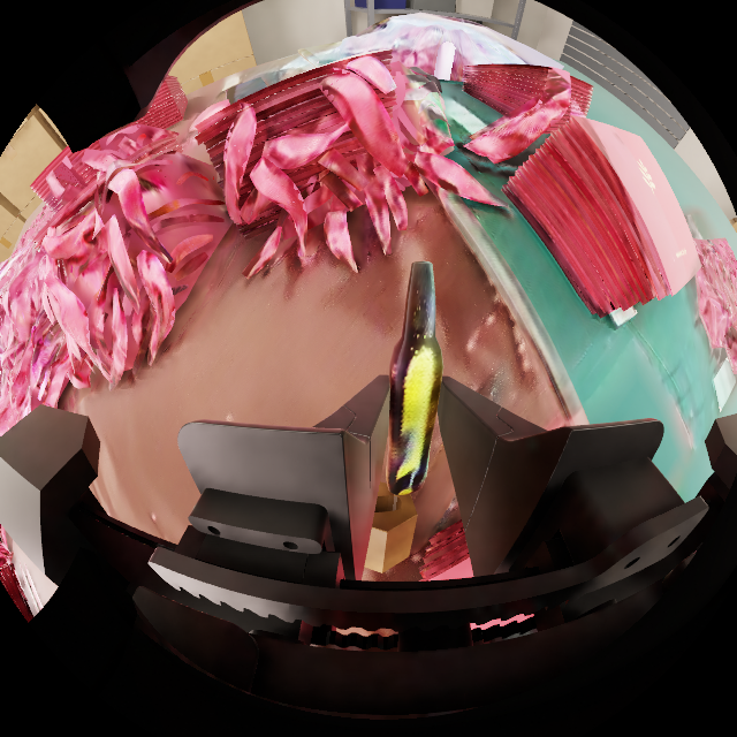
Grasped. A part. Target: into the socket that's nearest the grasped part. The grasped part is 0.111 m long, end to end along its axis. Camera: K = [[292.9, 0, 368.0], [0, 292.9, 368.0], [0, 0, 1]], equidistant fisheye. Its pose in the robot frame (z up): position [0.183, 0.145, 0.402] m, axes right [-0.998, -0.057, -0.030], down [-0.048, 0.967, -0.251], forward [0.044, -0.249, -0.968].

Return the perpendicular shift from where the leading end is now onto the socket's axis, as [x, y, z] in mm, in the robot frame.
[11.5, 3.5, 5.4]
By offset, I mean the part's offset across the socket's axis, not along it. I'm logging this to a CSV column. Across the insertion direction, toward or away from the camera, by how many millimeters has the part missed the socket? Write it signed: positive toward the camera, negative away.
-7.4
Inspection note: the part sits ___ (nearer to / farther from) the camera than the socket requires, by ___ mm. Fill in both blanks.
Farther from, 7.4 mm
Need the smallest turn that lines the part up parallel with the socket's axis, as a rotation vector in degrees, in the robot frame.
[14, -1, -2]
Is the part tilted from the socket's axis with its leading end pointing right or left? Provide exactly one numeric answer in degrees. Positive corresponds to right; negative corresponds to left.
0.9
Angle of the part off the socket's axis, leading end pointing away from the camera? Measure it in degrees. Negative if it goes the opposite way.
14.1
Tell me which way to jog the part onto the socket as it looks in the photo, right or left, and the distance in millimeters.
Left, 10.9 millimeters
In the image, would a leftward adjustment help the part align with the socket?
Yes
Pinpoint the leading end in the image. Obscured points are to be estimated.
(404, 491)
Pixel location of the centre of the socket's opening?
(381, 503)
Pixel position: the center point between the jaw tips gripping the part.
(408, 388)
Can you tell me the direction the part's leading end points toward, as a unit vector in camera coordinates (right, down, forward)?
[0.02, 0.85, 0.53]
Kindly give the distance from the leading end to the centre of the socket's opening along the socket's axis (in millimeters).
3.4
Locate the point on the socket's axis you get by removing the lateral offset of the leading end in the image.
(381, 499)
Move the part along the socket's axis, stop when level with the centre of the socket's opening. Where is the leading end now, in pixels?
(403, 496)
